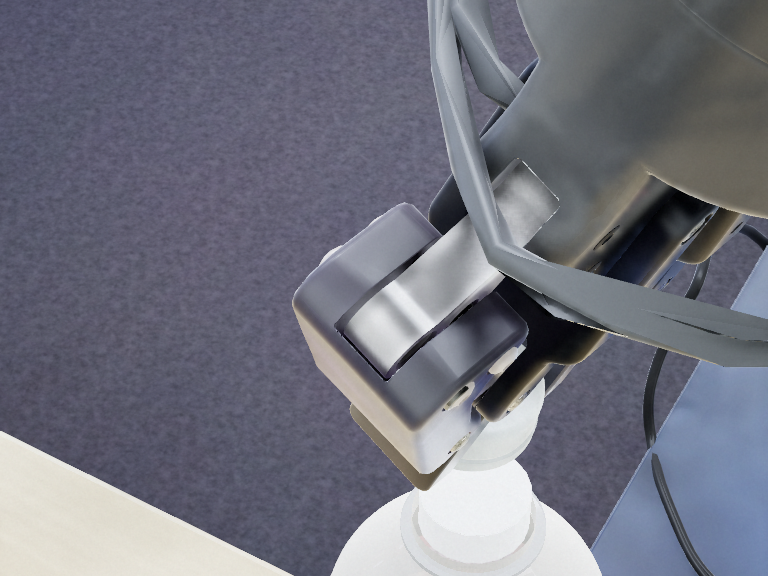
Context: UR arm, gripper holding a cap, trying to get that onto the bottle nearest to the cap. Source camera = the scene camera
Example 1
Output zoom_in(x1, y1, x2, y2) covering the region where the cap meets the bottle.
zoom_in(310, 300, 570, 560)
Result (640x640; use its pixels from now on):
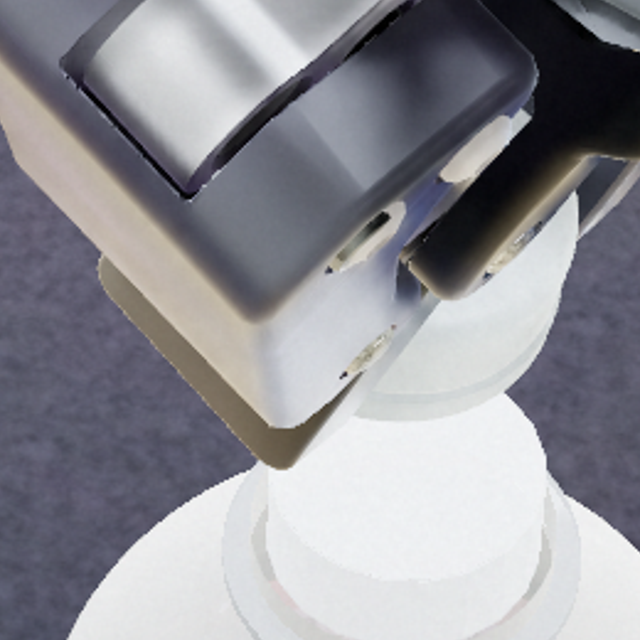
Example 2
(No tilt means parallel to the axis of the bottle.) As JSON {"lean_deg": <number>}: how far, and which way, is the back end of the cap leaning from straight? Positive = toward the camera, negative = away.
{"lean_deg": 5}
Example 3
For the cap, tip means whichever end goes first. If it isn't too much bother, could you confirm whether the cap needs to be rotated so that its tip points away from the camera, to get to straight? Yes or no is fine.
No
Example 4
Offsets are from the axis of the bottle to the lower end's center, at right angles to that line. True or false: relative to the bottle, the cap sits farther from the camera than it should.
True
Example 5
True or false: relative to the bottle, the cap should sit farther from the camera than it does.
False
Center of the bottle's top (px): [407, 467]
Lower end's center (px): [375, 268]
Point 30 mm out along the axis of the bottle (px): [424, 226]
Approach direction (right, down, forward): [-0.01, 0.67, 0.74]
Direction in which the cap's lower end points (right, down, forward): [-0.19, 0.59, 0.79]
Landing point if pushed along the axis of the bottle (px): [365, 447]
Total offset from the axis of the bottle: 3.9 mm
